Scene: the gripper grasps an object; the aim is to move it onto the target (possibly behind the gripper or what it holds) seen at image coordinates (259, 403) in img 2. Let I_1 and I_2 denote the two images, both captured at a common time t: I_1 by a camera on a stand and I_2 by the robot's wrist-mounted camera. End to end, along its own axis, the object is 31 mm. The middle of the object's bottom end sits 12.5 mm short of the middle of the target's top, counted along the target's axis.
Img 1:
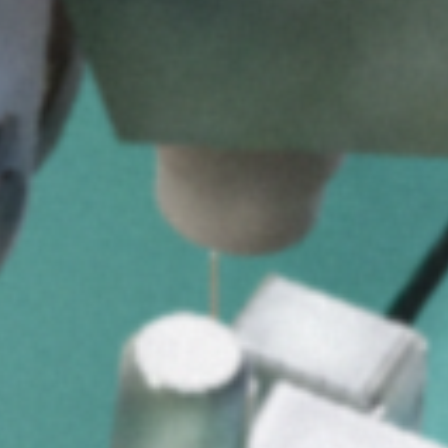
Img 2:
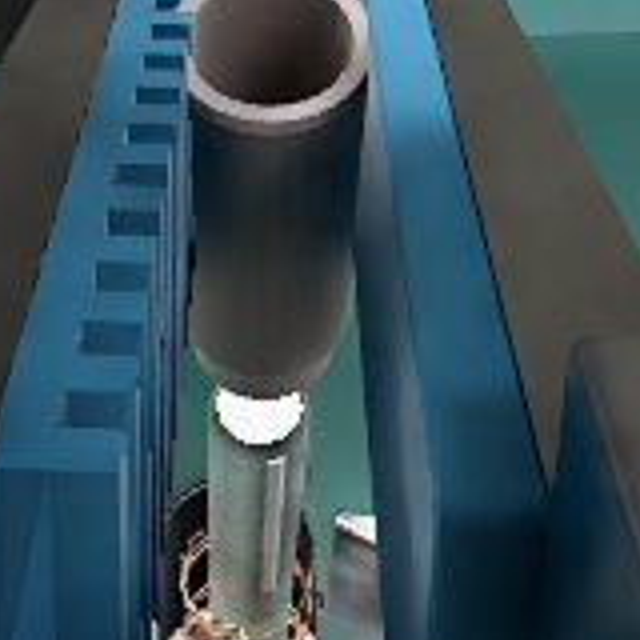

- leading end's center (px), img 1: (238, 196)
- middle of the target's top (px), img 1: (188, 350)
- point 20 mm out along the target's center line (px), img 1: (222, 81)
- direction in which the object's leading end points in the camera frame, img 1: [-0.09, 0.70, 0.71]
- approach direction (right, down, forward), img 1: [-0.07, 0.72, 0.69]
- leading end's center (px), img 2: (263, 337)
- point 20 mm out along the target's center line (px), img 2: (266, 250)
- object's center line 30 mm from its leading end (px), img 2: (269, 46)
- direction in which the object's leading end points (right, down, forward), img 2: [0.02, 0.60, 0.80]
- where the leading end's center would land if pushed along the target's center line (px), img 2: (259, 426)
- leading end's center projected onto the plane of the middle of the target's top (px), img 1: (216, 363)
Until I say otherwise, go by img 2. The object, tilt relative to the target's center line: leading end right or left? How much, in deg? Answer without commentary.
right, 0.8 degrees
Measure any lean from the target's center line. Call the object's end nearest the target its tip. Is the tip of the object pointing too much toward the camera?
No
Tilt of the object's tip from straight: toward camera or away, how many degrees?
Away, 1.8°
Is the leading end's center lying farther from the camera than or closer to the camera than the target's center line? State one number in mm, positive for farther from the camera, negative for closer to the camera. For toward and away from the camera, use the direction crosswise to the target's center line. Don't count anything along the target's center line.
-1.8
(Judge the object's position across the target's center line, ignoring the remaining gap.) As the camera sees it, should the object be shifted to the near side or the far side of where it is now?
the far side
